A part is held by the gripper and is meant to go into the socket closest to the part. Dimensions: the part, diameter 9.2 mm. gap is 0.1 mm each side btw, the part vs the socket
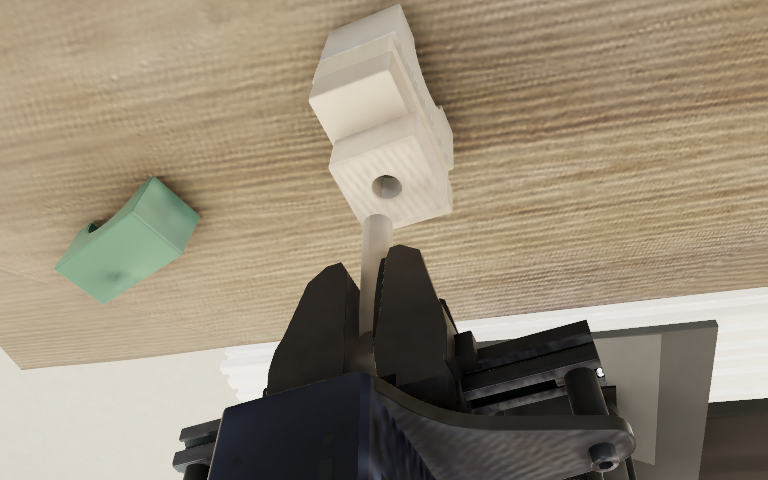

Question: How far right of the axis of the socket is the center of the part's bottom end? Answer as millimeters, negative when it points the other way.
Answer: -1

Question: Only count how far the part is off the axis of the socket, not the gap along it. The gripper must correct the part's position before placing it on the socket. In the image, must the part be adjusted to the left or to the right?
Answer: To the right
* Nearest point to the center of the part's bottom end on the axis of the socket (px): (383, 217)
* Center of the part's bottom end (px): (377, 225)
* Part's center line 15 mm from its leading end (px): (377, 257)
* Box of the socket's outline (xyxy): [371, 176, 401, 200]
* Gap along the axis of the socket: 15 mm
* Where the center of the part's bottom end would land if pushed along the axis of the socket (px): (381, 195)
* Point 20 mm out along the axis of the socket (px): (382, 227)

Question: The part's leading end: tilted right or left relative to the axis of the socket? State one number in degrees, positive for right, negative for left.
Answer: -4

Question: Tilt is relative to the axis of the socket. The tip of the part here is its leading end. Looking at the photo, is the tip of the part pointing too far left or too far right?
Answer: It's pointing too far left.
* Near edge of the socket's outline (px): (388, 176)

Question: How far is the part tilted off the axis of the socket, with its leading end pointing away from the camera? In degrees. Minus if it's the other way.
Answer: 1

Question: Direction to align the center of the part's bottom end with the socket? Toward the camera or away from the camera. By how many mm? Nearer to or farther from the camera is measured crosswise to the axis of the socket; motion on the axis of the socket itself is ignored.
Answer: 3 mm toward

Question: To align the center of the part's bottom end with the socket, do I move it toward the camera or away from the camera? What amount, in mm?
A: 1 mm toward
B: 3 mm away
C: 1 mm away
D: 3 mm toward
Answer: D
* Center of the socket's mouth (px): (386, 188)
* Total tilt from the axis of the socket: 4°
